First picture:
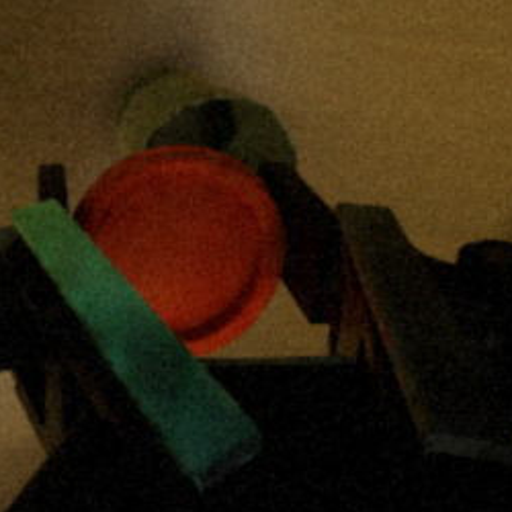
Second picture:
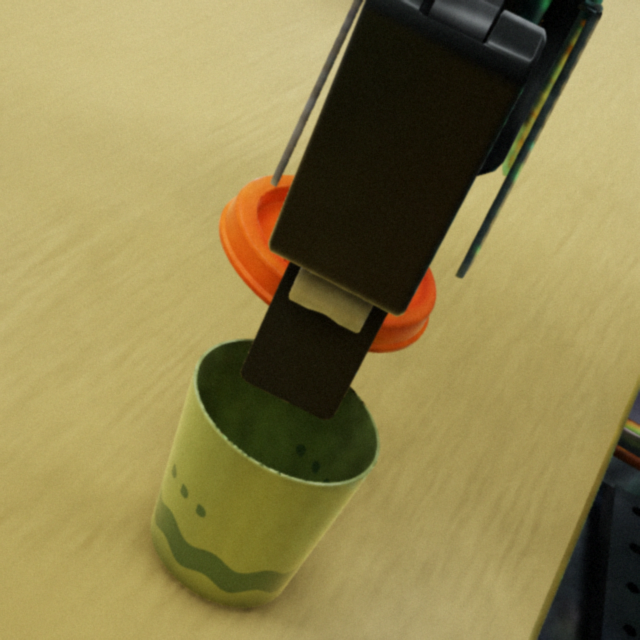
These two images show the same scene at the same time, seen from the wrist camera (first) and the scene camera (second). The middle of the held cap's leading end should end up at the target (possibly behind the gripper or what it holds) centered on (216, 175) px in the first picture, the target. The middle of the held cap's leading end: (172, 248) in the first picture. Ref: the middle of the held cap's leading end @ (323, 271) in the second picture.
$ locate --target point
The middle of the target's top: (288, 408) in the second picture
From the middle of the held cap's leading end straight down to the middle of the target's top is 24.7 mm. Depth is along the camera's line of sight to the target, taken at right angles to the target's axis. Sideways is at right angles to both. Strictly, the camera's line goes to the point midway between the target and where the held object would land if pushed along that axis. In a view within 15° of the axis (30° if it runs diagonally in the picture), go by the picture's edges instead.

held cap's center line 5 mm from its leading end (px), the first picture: (177, 257)
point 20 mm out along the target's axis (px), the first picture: (241, 207)
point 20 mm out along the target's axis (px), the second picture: (325, 341)
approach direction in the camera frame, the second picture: [-0.40, 0.74, 0.53]
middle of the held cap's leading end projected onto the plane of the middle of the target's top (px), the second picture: (280, 352)
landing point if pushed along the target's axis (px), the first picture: (152, 203)

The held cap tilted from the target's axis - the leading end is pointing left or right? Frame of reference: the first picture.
left

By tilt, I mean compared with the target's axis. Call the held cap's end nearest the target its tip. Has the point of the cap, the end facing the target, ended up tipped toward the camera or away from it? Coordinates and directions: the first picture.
Away from it

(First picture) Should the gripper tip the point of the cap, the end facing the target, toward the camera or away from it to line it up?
Toward the camera

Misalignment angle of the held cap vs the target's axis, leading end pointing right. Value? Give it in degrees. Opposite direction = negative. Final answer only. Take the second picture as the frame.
-4

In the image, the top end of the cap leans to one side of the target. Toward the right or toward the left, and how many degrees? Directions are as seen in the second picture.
Toward the right, 4°
